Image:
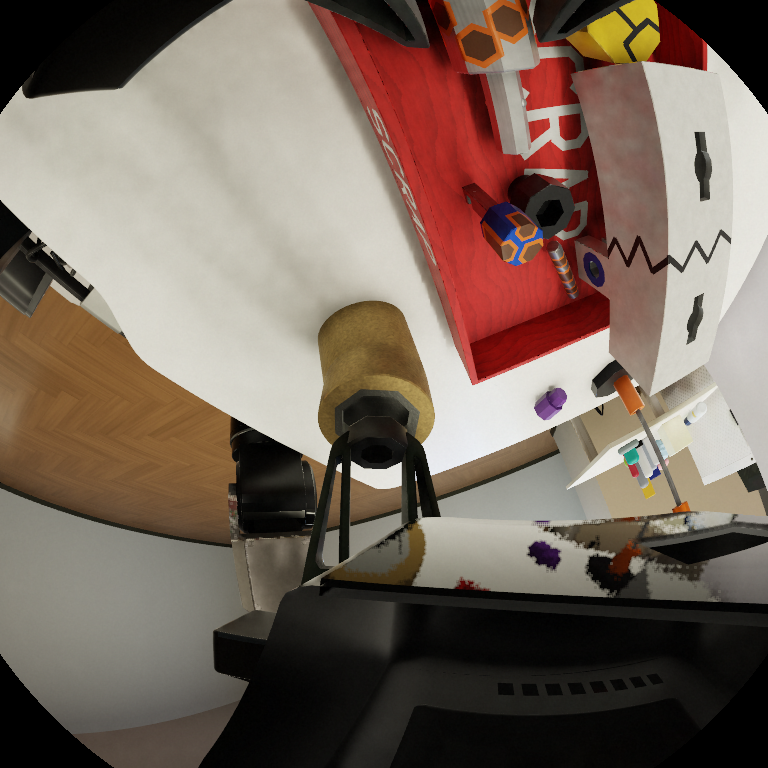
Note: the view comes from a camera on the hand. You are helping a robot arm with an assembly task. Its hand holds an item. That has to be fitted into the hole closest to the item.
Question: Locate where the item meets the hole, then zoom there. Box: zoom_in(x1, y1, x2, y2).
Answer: zoom_in(310, 360, 430, 480)
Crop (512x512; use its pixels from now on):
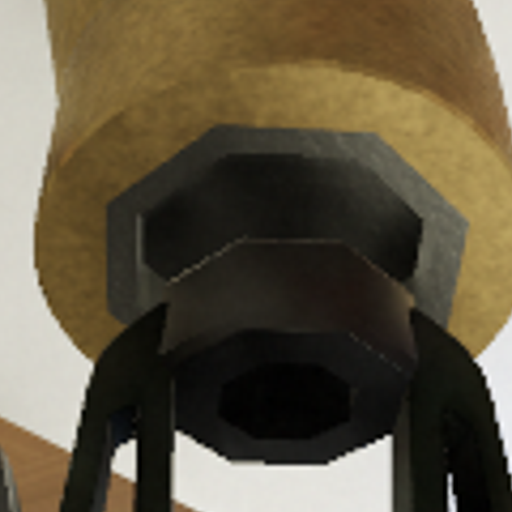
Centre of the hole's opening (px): (283, 269)
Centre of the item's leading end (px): (284, 313)
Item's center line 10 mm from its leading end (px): (286, 394)
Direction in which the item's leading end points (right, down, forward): [-0.03, -0.68, 0.73]
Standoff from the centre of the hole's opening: 4.4 mm
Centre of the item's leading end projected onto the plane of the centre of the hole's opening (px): (284, 283)
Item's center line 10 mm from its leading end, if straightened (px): (285, 387)
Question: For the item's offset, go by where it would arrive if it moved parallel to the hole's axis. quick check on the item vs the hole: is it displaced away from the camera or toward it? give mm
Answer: away from the camera, 2.0 mm
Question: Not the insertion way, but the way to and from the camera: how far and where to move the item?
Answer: 2.0 mm closer to the camera
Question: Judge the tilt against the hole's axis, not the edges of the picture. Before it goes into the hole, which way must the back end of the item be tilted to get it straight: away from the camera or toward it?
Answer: The back end must be tilted 7° toward the camera.
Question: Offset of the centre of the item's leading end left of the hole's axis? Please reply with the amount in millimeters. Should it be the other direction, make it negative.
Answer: -0.1
